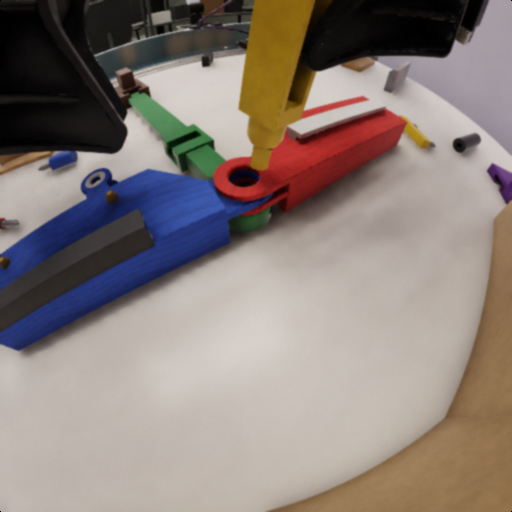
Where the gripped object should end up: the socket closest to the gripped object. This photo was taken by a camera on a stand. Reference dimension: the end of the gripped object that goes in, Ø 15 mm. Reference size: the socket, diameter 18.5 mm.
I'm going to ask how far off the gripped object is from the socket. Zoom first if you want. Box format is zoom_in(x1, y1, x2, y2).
zoom_in(190, 50, 340, 200)
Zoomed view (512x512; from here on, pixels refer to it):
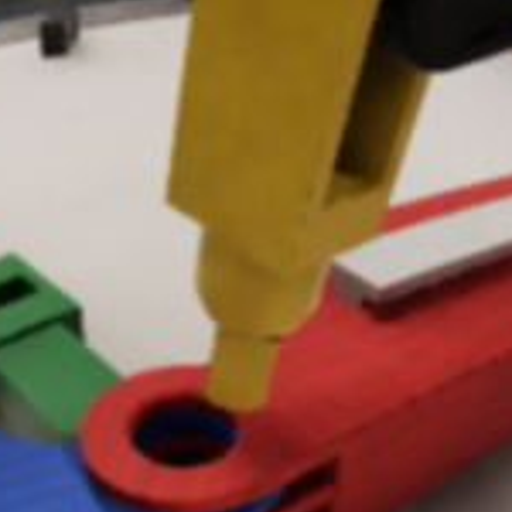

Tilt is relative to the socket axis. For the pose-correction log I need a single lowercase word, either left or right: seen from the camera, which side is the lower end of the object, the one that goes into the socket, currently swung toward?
left

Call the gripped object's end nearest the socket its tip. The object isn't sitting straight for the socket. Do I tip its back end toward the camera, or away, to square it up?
Away

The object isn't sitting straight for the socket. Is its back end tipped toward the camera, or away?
Toward

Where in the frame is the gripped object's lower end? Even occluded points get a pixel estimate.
(235, 384)

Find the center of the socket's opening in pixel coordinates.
(184, 426)

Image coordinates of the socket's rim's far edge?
(185, 391)

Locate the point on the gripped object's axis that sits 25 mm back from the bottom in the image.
(263, 256)

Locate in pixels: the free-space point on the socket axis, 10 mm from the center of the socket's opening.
(183, 380)

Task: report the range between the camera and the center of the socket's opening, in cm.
14.5 cm

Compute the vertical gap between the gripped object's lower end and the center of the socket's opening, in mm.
10.3 mm

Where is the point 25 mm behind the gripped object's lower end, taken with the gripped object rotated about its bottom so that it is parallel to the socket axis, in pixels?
(239, 248)

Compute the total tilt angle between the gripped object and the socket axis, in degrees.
8.5°
